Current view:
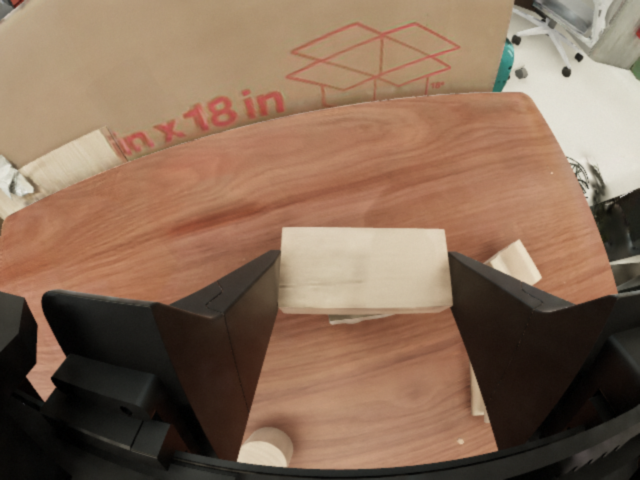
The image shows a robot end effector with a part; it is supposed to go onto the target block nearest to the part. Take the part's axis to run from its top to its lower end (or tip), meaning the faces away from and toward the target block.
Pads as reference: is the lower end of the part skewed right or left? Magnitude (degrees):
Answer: 0 degrees

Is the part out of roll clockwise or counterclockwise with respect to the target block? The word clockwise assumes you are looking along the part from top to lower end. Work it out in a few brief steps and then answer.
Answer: Across its lower end, its midline runs from [285, 276] to [437, 276]
Matched to the target block, that would run from [285, 287] to [435, 266]
So it's rolled about 8° clockwise
Answer: clockwise

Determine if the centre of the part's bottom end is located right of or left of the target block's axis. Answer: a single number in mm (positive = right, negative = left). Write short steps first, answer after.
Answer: Lower end at [363, 277], target block at [362, 279]
Gap along the axis ≈ 1.5 mm
Pushed straight on, it lands at [362, 277]
Its miss has a component of 0.0 px left
Scale that way ≈ 2.54 px/mm
Offset = 0.0 / 2.54 = 0.0 mm
Answer: 0.0

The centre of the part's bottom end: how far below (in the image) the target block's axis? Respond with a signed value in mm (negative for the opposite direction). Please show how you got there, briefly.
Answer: Lower end at [363, 277], target block at [362, 279]
Gap along the axis ≈ 1.5 mm
Pushed straight on, it lands at [362, 277]
Its miss has a component of 1.8 px up in the image
Scale that way ≈ 2.52 px/mm
Offset = 1.8 / 2.52 = 0.7 mm
Answer: -0.7

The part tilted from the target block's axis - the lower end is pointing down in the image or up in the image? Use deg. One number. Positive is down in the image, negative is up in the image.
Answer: 4

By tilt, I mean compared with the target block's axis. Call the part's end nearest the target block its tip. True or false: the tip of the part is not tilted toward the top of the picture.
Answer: True
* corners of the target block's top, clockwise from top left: [319, 248], [393, 238], [406, 311], [329, 323]
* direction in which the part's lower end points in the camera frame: [0.03, 0.37, 0.93]
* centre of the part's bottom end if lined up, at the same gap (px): [363, 279]
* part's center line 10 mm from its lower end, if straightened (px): [366, 272]
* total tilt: 4 degrees
